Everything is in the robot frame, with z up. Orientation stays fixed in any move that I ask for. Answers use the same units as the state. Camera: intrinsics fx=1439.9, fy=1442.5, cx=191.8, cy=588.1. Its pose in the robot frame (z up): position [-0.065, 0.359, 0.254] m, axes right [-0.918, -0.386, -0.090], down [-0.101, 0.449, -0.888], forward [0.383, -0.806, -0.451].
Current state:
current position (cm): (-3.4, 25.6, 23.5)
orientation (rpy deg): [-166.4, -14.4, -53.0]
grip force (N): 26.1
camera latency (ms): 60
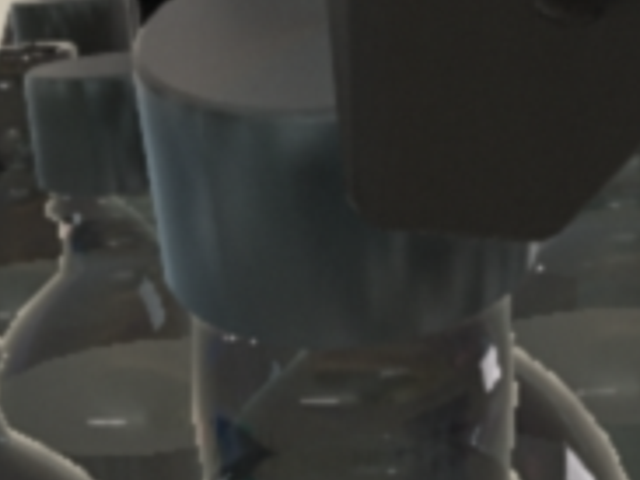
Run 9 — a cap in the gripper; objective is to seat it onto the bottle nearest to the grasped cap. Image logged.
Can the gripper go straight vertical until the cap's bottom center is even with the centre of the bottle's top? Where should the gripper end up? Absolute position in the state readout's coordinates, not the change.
(-3.4, 25.6, 23.0)
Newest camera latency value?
60 ms
